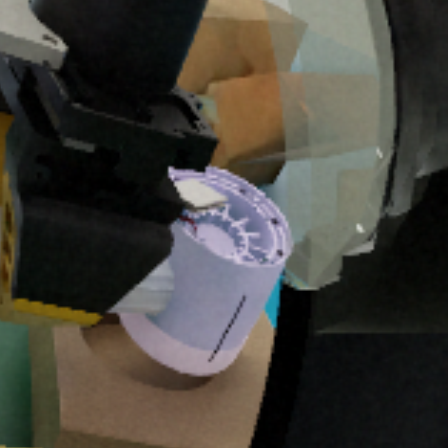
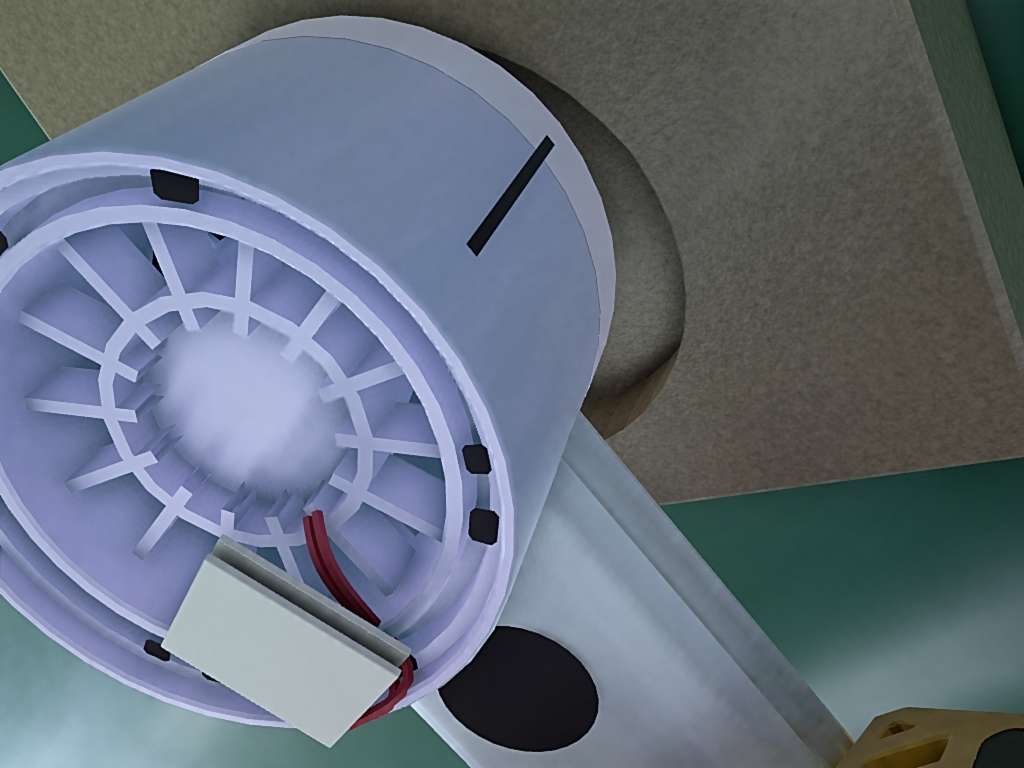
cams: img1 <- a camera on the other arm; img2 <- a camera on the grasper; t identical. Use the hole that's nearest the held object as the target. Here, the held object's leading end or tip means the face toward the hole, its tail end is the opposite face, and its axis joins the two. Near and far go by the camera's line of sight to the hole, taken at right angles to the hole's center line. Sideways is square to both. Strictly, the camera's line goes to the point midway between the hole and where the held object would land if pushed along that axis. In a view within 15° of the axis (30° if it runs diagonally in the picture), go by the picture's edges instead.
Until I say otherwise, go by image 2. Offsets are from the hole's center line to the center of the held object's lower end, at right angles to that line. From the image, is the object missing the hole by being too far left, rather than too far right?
Yes
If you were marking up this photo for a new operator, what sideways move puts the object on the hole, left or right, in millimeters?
Right, 9 mm
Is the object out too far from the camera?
No
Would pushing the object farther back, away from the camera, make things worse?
No
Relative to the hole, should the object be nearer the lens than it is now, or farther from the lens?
Farther
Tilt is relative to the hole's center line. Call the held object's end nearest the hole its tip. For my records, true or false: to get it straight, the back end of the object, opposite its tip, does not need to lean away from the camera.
False
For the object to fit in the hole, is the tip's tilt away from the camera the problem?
Yes
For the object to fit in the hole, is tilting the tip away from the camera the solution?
No
